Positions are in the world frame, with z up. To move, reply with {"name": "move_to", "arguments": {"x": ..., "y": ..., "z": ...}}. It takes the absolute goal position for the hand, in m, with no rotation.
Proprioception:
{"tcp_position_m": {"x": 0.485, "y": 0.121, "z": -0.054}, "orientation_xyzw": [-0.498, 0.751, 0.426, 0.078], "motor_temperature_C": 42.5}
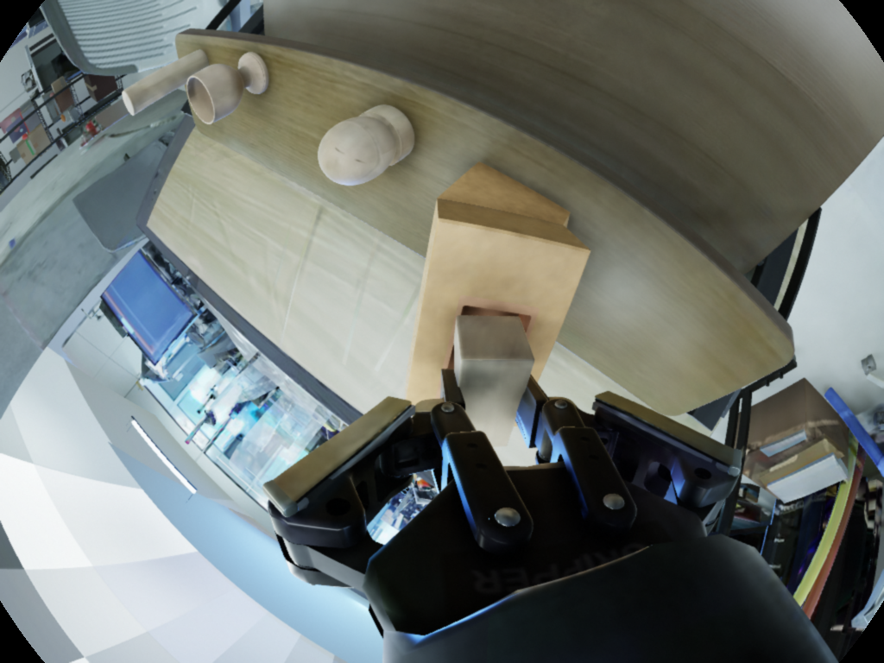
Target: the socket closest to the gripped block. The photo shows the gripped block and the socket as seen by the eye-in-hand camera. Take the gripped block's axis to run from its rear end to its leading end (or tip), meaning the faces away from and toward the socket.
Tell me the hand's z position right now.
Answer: -0.054
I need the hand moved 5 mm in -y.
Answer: {"name": "move_to", "arguments": {"x": 0.485, "y": 0.116, "z": -0.054}}
